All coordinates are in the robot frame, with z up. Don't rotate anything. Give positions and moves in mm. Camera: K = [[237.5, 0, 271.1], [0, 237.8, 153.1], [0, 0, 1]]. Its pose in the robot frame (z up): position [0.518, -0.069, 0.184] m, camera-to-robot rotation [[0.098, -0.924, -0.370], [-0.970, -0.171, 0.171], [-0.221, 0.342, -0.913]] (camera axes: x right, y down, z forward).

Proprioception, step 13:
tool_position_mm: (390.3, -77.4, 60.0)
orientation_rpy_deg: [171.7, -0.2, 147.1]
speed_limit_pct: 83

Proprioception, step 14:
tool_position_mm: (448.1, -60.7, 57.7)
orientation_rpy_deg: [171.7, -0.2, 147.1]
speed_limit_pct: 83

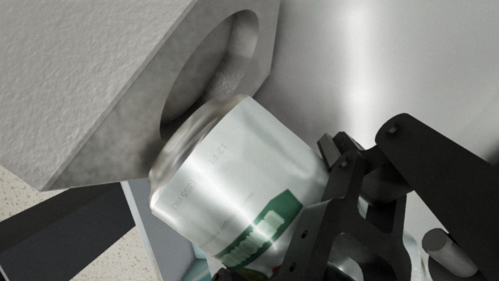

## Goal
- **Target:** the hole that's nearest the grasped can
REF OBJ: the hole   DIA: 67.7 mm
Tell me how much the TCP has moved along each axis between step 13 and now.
(57.8, 16.7, -2.3)
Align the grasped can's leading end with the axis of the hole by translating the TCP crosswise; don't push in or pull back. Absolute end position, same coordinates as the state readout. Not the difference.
(470.6, -72.7, 48.4)
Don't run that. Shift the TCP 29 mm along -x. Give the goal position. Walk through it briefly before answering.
Now at (448.1, -60.7, 57.7)
Move by (-29.0, 0.0, 0.0)
x: 448.1 - 29.0 = 419.1
y: -60.7 + 0.0 = -60.7
z: 57.7 + 0.0 = 57.7
So: (419.1, -60.7, 57.7)
